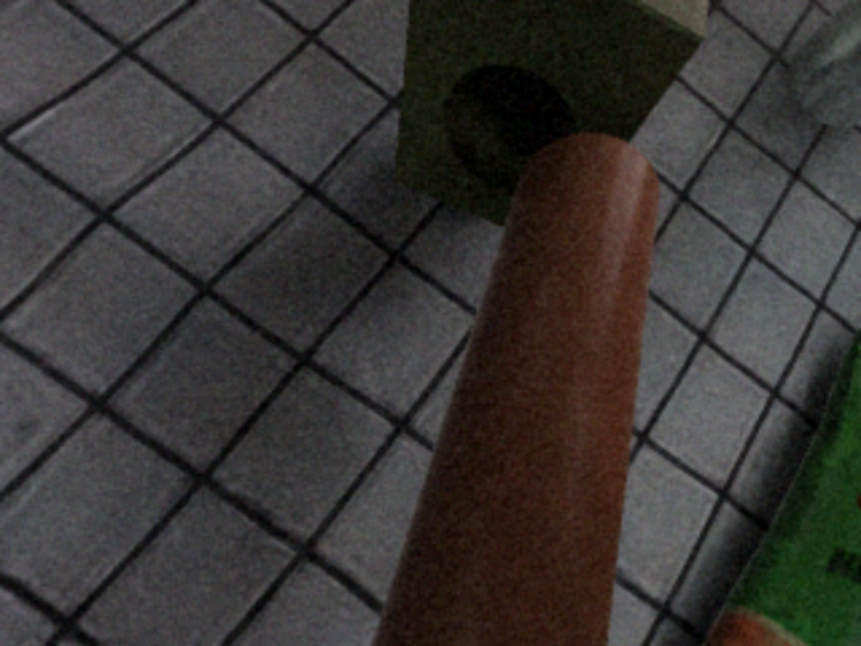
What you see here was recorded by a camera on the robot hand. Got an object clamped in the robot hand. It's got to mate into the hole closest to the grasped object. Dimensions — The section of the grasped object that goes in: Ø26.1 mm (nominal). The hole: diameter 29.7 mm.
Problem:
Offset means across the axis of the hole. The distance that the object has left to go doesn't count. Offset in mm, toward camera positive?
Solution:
6 mm
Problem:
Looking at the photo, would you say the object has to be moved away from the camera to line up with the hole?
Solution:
Yes
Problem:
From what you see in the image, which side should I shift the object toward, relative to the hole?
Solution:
The left
